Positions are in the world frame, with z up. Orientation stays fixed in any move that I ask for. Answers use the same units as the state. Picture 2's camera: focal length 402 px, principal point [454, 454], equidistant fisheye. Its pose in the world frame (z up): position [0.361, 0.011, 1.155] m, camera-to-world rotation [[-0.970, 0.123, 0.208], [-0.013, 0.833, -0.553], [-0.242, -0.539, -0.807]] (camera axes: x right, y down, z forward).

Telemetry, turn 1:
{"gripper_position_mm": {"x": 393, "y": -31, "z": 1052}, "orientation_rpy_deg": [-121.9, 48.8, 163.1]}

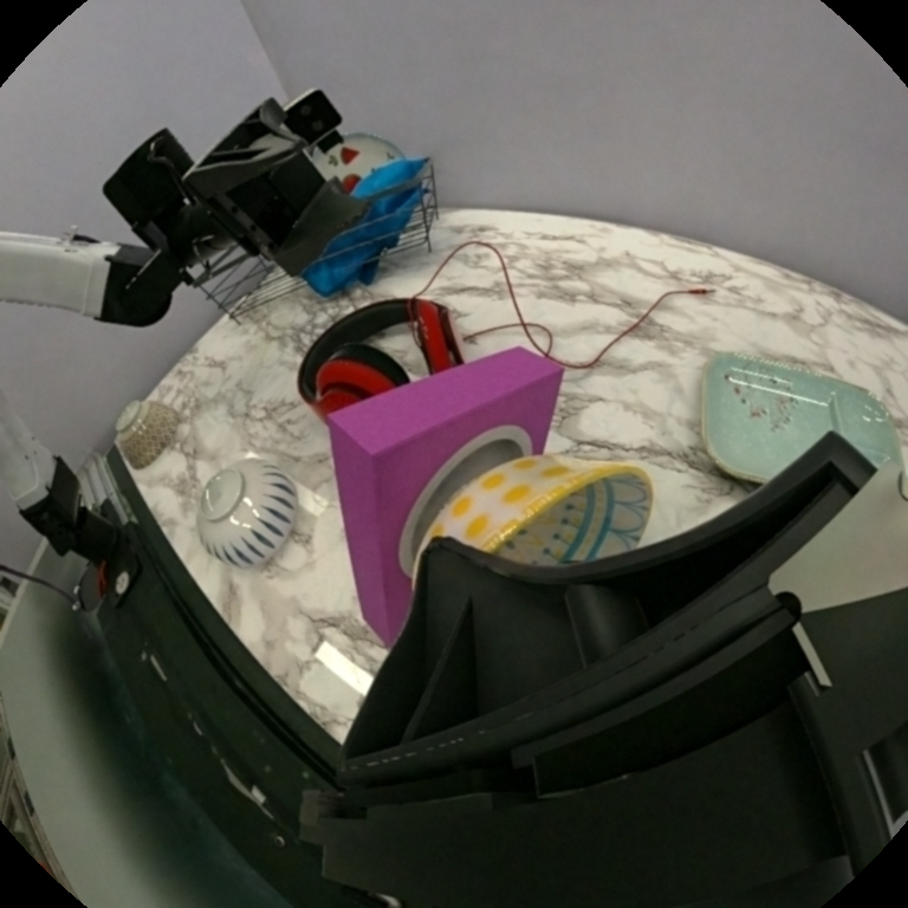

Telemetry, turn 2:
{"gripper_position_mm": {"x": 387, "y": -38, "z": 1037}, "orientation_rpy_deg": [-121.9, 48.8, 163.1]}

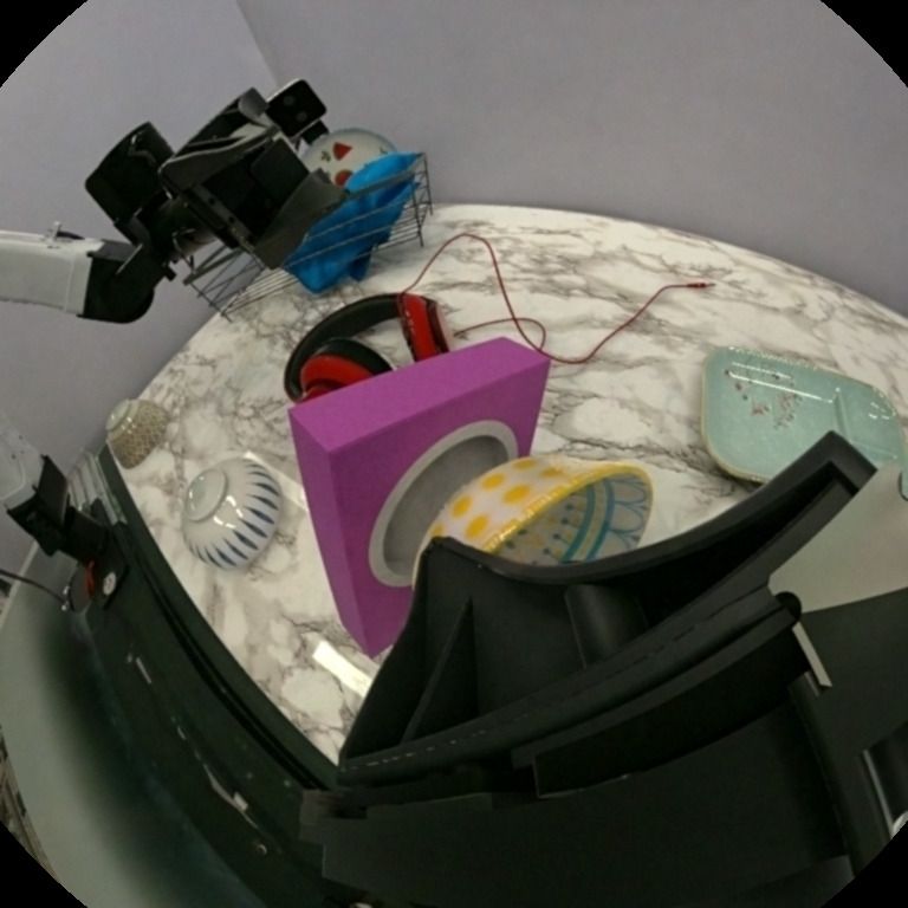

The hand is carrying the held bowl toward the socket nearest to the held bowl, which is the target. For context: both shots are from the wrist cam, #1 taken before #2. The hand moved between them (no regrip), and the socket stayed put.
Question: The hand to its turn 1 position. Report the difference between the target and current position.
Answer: {"x": 6, "y": 7, "z": 15}

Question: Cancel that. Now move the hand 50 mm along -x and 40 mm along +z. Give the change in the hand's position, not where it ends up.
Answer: {"x": -50, "y": 0, "z": 40}
